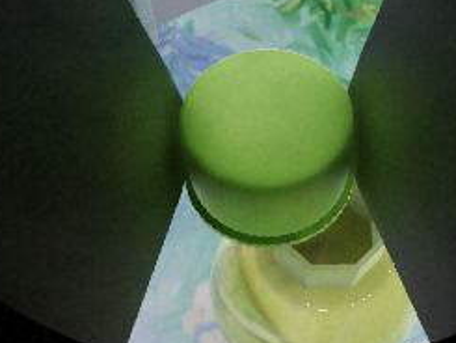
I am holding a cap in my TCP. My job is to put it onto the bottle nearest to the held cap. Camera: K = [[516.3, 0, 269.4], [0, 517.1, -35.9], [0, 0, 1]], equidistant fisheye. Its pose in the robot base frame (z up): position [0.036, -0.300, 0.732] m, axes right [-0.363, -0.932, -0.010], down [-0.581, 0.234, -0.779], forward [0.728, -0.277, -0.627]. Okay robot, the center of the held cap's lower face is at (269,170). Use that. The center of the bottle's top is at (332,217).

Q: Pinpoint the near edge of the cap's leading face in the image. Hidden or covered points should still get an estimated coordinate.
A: (257,248)

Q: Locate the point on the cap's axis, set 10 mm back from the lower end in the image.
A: (268,142)

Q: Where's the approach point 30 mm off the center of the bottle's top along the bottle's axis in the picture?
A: (348,148)

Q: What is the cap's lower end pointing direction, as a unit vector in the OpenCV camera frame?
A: [0.03, 0.79, 0.61]

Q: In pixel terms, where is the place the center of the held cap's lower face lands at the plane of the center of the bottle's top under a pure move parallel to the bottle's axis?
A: (270,204)

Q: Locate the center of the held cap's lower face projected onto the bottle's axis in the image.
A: (340,184)

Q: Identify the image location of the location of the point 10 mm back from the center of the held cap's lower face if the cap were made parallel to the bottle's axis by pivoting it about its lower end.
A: (269,143)

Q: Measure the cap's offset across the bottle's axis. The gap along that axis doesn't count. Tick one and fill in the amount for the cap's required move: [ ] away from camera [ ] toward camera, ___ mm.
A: Toward camera, 1.9 mm

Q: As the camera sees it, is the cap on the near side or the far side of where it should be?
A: the far side

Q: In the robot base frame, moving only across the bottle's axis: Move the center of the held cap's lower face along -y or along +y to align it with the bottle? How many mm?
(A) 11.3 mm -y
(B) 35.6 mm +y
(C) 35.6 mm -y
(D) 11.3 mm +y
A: A

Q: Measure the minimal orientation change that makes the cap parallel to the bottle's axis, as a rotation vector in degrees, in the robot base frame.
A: [0, -2, 0]

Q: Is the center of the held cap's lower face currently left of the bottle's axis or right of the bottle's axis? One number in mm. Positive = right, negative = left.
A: -13.8

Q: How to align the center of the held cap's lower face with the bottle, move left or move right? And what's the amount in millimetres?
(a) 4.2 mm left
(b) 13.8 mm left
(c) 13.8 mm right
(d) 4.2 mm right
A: c

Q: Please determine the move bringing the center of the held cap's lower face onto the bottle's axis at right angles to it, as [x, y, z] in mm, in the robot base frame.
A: [-8.2, -11.3, 0.0]

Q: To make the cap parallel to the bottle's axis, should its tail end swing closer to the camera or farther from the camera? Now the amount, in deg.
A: 1° closer

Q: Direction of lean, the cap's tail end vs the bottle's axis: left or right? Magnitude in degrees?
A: 1° left
